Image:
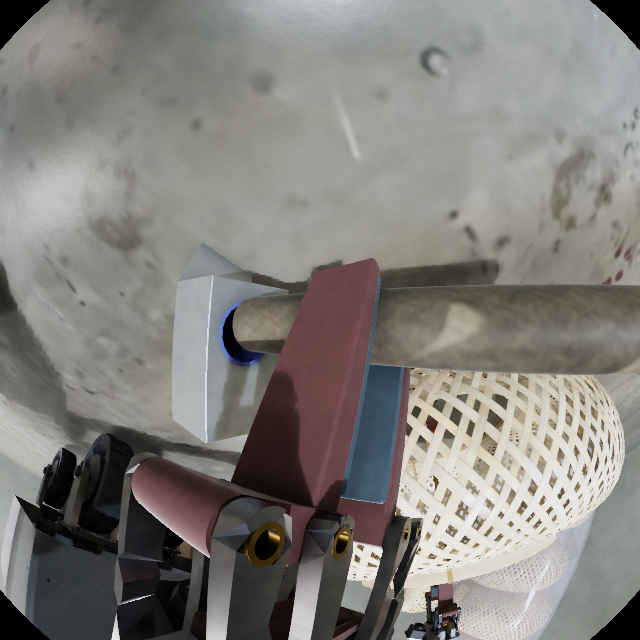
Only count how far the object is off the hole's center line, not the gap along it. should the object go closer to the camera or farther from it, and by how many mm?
closer to the camera, 2.2 mm
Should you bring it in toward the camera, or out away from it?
In toward the camera
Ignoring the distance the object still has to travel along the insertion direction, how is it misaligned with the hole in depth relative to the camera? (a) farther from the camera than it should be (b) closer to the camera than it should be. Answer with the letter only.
a
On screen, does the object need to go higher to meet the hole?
No
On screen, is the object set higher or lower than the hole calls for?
higher
